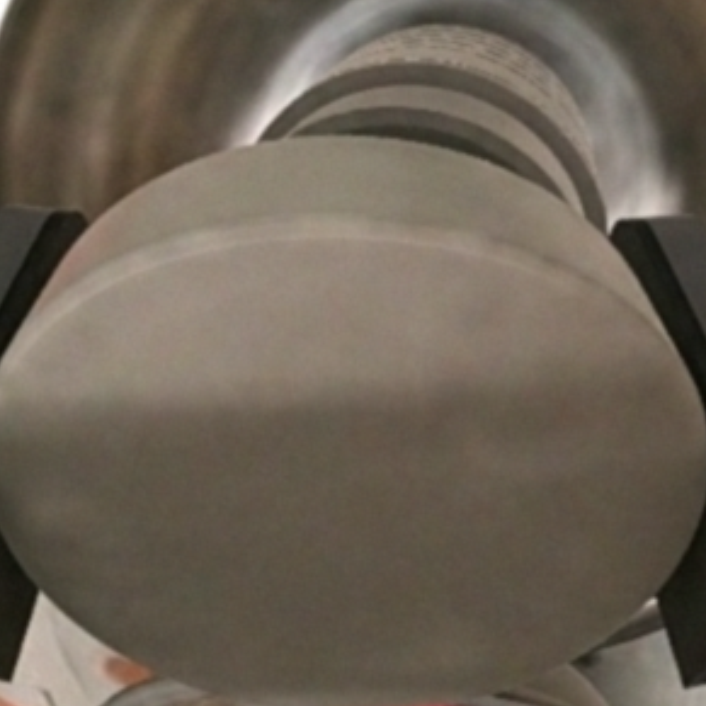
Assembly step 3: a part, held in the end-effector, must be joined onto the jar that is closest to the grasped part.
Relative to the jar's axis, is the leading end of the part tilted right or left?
Left
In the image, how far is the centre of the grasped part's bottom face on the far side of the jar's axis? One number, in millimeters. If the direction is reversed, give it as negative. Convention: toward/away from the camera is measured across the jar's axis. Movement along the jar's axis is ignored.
-1.9
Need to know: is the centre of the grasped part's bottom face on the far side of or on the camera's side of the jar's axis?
Camera's side
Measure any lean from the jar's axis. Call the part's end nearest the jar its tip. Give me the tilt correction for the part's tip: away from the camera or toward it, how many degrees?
Away from the camera, 3°
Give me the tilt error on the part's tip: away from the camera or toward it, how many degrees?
Toward the camera, 3°
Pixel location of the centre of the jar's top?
[399, 294]
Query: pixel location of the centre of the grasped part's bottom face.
[345, 431]
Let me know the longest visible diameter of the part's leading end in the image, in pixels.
631
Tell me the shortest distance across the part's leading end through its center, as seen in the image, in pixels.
479
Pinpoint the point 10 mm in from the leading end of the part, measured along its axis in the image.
[343, 523]
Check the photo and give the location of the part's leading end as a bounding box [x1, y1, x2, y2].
[31, 133, 662, 615]
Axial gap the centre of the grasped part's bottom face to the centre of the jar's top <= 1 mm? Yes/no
No
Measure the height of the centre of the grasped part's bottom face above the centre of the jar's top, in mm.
29.4
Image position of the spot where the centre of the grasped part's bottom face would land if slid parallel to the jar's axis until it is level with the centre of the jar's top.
[402, 279]
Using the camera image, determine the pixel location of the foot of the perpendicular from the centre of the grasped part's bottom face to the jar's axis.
[340, 449]
